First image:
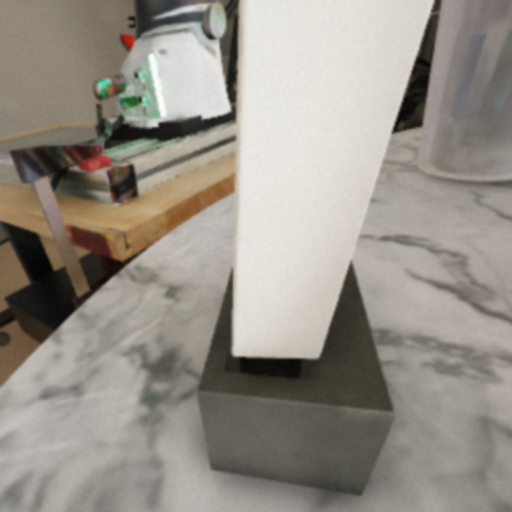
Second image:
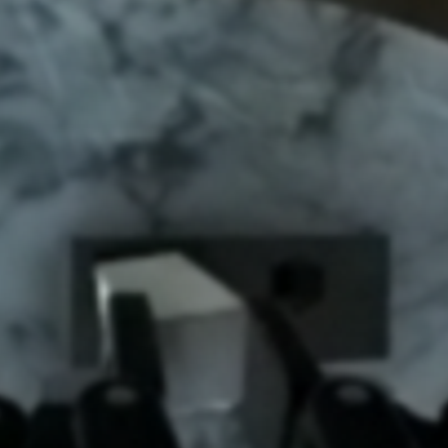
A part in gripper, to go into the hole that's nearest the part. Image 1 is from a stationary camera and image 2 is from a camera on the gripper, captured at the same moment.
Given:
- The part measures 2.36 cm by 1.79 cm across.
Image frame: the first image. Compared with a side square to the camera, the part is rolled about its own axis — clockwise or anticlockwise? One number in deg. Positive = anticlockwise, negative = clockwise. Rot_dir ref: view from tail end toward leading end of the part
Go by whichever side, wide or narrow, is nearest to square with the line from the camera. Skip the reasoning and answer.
10
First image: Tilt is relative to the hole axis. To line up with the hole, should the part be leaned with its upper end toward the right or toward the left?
Its upper end should be leaned toward the left.
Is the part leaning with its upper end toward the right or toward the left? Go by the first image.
Its upper end is leaning toward the right.
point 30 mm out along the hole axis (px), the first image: [271, 221]
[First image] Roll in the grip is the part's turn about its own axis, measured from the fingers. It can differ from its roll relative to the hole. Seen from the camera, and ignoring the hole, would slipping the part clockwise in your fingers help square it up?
Yes
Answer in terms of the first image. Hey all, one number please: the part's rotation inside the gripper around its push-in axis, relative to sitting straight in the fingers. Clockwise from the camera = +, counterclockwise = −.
-9°
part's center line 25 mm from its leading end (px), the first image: [284, 222]
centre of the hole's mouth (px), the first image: [268, 338]
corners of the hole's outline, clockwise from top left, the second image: [94, 254], [179, 253], [178, 319], [94, 321]
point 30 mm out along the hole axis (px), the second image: [160, 294]
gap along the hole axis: 6.0 mm
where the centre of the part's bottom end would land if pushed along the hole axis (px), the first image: [270, 338]
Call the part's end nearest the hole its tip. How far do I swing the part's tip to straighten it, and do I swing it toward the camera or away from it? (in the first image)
6°, toward the camera
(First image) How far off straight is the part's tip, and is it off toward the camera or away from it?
6°, away from the camera
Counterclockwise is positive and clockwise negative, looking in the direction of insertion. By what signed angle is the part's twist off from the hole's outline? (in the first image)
+7°
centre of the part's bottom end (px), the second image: [141, 289]
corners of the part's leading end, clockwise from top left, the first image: [232, 287], [302, 287], [319, 361], [232, 358]
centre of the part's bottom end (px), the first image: [270, 319]
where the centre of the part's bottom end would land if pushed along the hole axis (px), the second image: [136, 288]
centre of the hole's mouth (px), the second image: [137, 287]
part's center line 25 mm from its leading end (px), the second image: [150, 303]
